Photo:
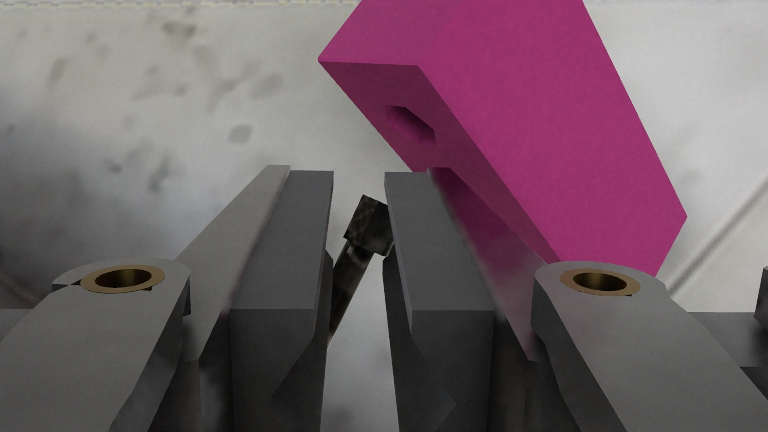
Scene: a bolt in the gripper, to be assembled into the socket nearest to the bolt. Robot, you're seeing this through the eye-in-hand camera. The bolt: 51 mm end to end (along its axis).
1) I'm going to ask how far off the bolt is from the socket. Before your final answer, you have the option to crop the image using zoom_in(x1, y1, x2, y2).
zoom_in(260, 20, 610, 370)
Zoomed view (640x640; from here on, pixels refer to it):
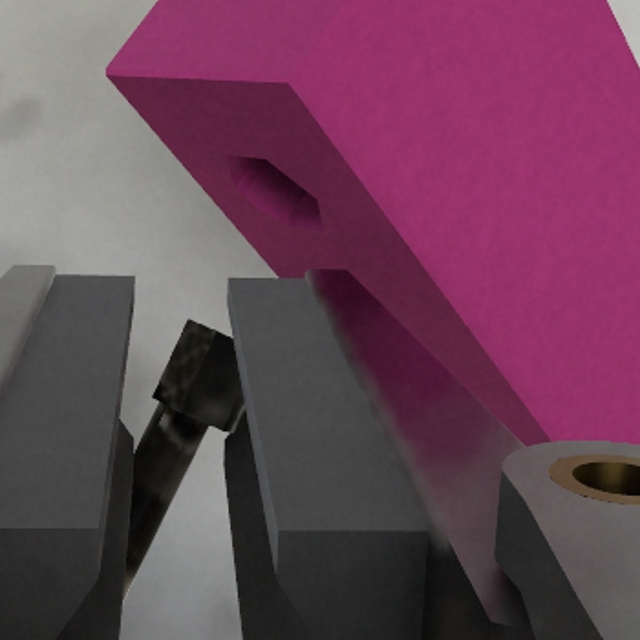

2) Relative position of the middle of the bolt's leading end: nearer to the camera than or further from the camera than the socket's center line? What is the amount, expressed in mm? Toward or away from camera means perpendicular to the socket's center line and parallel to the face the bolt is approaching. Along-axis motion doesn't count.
3 mm nearer

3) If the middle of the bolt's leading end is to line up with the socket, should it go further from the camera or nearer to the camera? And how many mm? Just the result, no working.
3 mm further

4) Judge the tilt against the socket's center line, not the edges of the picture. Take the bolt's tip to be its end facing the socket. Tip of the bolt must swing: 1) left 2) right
2

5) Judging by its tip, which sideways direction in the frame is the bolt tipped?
Left

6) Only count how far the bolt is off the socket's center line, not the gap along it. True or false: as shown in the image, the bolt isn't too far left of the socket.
True

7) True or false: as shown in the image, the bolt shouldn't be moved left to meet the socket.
False

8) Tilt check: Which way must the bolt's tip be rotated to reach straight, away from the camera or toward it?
The tip must be rotated 14° away from the camera.

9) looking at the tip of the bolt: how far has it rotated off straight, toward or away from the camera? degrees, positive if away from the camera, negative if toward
-14°
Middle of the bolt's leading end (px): (229, 336)
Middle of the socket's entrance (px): (275, 193)
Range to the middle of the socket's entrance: 13.2 cm
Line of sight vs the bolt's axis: 88°
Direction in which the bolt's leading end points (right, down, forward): [0.43, -0.90, 0.01]

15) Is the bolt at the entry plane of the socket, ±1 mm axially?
No
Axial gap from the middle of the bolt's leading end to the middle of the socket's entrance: 16 mm
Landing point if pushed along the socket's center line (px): (317, 208)
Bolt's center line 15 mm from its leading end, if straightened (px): (143, 462)
